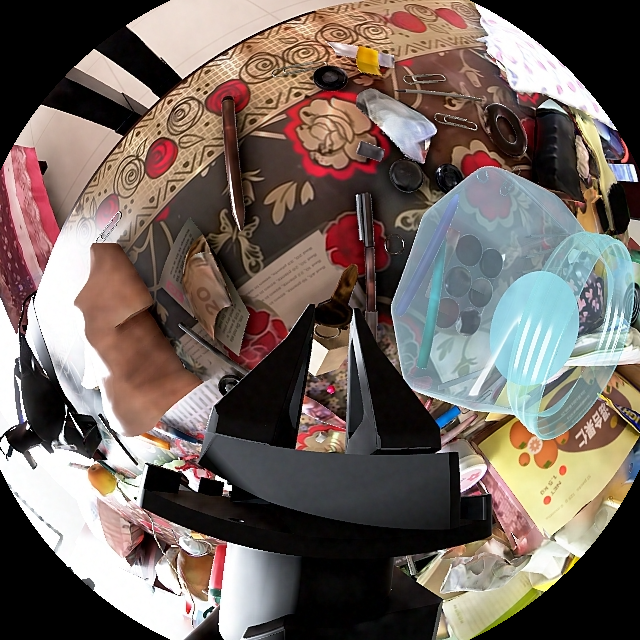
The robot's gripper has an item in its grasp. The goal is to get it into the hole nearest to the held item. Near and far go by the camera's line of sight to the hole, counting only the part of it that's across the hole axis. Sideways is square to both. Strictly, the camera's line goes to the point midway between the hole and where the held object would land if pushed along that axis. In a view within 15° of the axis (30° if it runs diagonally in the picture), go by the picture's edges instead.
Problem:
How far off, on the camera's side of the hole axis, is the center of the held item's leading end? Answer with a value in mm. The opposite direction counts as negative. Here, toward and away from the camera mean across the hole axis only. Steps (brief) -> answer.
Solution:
Leading end at x=323, y=338, hole at x=330, y=324
Gap along the axis ≈ 0.5 mm
Pushed straight in, it lands at x=323, y=338
Its miss has a component of 15.7 px toward the camera
Scale that way ≈ 1.34 px/mm
Offset = 15.7 / 1.34 = 11.7 mm
Answer: 11.7
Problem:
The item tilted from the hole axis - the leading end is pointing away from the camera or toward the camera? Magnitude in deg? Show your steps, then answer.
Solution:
Leading end at x=323, y=338
50 mm back along its center line: x=350, y=274
If it were straight, that would be at x=351, y=276
The difference has a component of 1.4 px away from the camera
At about 1.45 px/mm, that's 1.4 / 1.45 = 1.0 mm
Its tail end leans asin(1.0 / 50) = 1° that way, so its leading end points toward the camera
Answer: 1° toward
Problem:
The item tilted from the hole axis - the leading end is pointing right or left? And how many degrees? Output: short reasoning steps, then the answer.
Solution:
Leading end at x=323, y=338
50 mm back along its center line: x=350, y=274
If it were straight, that would be at x=351, y=276
The difference has a component of 1.6 px left
At about 2.34 px/mm, that's 1.6 / 2.34 = 0.7 mm
Its tail end leans asin(0.7 / 50) = 1° that way, so its leading end points right
Answer: 1° right
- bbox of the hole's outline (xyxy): [312, 319, 348, 330]
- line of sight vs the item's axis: 36°
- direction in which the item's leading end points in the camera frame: [-0.22, 0.60, 0.77]
